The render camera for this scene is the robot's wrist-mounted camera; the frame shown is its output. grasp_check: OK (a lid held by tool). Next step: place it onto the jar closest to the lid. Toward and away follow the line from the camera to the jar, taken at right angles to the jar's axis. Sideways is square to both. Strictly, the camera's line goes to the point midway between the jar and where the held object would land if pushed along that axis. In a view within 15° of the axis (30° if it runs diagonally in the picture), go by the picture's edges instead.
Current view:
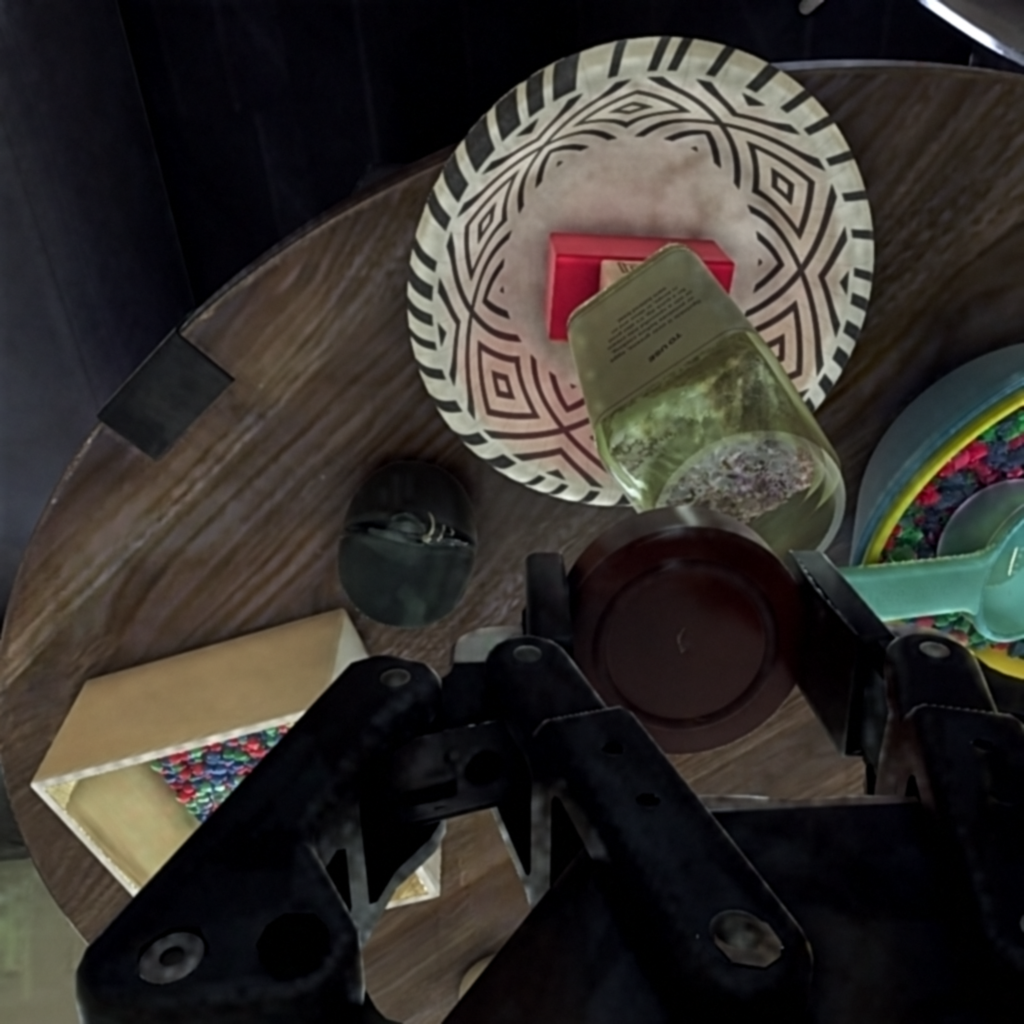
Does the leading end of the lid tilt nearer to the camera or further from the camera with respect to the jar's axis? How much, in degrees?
Further, 13°

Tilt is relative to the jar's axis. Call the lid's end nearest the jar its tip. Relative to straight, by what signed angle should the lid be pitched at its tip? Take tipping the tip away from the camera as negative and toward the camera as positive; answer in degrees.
+13°

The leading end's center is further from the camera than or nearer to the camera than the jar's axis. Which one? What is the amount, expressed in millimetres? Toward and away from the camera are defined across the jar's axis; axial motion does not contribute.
Further, 4.3 mm

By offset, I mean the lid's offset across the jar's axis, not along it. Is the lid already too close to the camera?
No

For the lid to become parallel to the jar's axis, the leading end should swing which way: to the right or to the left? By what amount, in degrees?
Right, 4°

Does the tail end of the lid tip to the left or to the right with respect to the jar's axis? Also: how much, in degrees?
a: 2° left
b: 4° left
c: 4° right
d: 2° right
c
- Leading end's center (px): x=672, y=617
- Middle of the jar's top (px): x=748, y=516
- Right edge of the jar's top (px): x=843, y=480
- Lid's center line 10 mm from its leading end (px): x=682, y=641
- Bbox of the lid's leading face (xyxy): [557, 506, 788, 719]
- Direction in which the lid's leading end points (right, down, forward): [-0.01, -0.32, 0.95]
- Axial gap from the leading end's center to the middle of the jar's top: 15.8 mm
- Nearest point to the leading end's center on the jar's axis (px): x=771, y=562
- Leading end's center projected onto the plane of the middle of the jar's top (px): x=657, y=569
